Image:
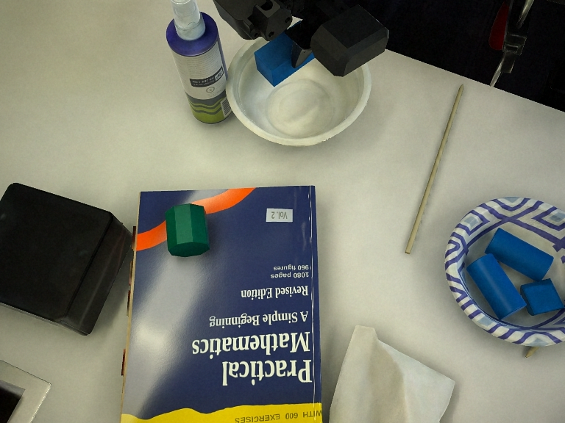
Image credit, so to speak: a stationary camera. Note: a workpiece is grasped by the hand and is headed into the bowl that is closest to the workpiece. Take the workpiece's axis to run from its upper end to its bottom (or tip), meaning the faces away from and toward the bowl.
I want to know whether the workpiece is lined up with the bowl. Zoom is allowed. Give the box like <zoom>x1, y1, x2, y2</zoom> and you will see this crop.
<zoom>180, 0, 430, 250</zoom>
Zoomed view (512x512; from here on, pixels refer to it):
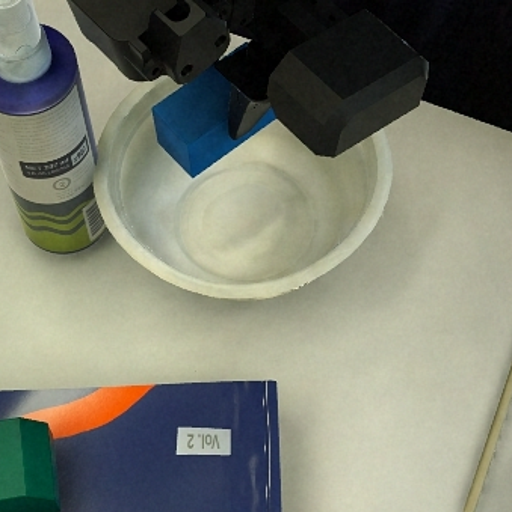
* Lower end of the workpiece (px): (221,128)
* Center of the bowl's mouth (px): (241,166)
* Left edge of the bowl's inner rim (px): (107,176)
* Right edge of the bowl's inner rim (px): (375,156)
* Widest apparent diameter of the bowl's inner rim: 266 px
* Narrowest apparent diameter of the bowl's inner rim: 223 px
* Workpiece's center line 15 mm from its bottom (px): (219,110)
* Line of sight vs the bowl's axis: 34°
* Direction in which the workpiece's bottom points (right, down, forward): [0.07, 0.37, 0.92]
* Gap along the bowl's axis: 24.6 mm
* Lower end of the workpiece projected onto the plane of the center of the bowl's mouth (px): (223,156)

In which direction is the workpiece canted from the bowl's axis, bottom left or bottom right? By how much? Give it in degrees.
Right, 1°

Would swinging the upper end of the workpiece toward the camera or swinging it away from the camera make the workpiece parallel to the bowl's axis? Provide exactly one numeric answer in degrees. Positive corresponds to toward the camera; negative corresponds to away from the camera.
-1

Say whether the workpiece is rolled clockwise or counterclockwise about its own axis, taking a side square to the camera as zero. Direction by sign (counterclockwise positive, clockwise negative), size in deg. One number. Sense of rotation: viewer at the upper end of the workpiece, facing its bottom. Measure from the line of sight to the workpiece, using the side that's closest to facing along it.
34

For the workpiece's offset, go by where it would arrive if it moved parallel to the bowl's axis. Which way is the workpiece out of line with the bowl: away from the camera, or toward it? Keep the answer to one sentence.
It is out of line away from the camera.

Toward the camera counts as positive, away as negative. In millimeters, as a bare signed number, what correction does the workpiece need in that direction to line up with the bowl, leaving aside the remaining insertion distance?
7.3
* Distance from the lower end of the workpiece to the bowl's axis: 11.5 mm
